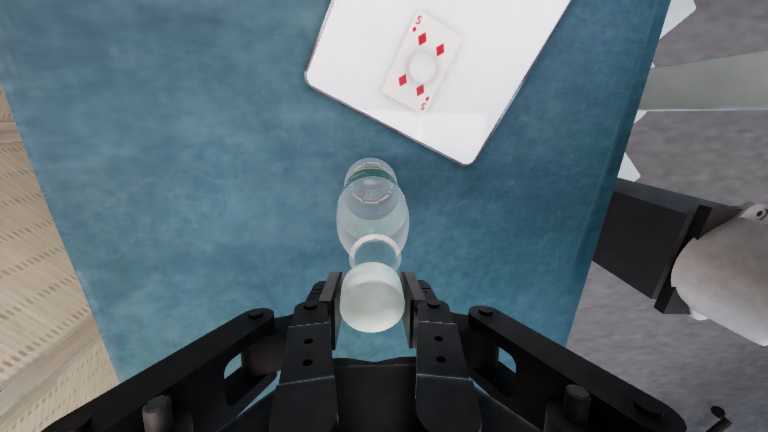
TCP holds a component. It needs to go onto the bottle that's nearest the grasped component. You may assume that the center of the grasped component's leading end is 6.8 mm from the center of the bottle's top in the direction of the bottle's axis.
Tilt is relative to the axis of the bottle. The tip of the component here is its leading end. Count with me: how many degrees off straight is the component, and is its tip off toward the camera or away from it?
4 degrees, toward the camera.
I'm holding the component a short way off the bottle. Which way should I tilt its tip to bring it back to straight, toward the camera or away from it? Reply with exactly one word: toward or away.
away
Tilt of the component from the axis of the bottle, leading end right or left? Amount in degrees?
0 degrees
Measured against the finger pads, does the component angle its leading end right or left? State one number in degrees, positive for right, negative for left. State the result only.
-1
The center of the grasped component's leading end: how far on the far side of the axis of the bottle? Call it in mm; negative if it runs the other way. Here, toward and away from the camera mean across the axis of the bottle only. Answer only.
+4
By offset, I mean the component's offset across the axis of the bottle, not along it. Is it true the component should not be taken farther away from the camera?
Yes
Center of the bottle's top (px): (376, 273)
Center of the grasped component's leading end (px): (371, 286)
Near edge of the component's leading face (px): (370, 261)
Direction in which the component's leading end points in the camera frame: [-0.06, -0.40, 0.91]
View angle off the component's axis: 38 degrees
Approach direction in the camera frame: [-0.05, -0.34, 0.94]
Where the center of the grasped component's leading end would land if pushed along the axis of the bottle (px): (371, 279)
